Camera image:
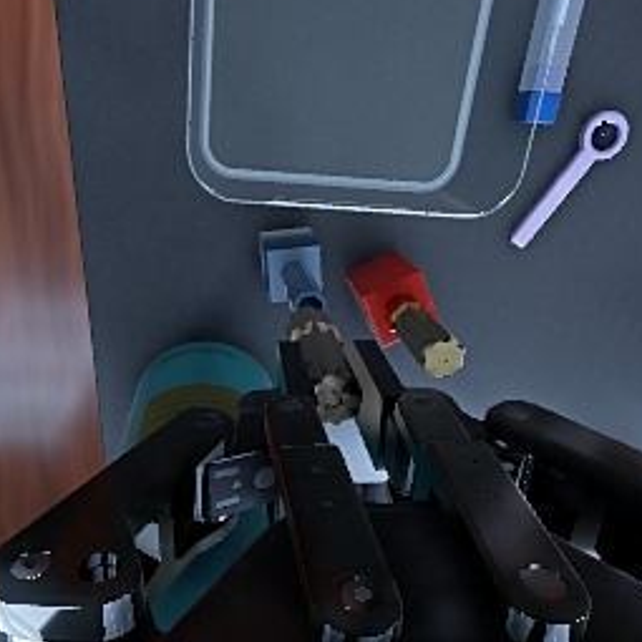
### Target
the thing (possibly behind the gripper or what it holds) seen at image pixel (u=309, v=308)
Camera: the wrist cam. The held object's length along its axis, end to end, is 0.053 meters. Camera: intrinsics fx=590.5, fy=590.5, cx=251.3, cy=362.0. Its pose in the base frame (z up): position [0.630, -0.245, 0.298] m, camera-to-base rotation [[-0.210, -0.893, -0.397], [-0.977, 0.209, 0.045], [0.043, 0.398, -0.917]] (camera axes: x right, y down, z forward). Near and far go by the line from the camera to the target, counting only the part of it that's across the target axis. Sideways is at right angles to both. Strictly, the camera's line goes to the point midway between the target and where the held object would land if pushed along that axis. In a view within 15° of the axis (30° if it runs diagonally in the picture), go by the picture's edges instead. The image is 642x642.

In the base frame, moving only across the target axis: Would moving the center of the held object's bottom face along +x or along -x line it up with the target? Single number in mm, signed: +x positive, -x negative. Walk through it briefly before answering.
Move right ≈ 3.0 mm, along [0.18, -0.98, 0.00]
Move farther from the camera ≈ -1.4 mm, along [-0.98, -0.18, 0.00]
x: 3.0 × 0.18 + -1.4 × -0.98 = 1.9 mm
Answer: +1.9
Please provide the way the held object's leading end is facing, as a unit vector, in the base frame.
[0.03, 0.00, -1.00]
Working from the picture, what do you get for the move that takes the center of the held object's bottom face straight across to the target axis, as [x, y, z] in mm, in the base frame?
[1.9, -2.7, 0.0]
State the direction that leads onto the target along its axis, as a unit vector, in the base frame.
[0.00, 0.00, -1.00]
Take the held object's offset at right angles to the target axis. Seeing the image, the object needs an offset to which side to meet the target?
The right
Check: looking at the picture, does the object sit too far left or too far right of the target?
Too far left
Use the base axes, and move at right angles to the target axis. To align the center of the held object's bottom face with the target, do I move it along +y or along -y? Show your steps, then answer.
Move right ≈ 3.0 mm, along [0.18, -0.98, 0.00]
Move farther from the camera ≈ -1.4 mm, along [-0.98, -0.18, 0.00]
y: 3.0 × -0.98 + -1.4 × -0.18 = -2.7 mm
Answer: -y
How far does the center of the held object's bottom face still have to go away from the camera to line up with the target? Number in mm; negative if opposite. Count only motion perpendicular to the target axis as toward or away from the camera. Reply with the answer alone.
-1.4
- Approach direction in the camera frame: [-0.04, -0.40, 0.92]
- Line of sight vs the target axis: 20°
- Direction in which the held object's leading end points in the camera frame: [-0.05, -0.42, 0.90]
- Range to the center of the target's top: 22.3 cm
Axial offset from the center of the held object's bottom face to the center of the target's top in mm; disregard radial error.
Hard to tell from this far: probably 9 to 33 mm. A closer look would help.
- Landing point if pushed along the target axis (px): (303, 314)
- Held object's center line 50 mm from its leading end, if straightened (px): (332, 391)
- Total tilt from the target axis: 2°
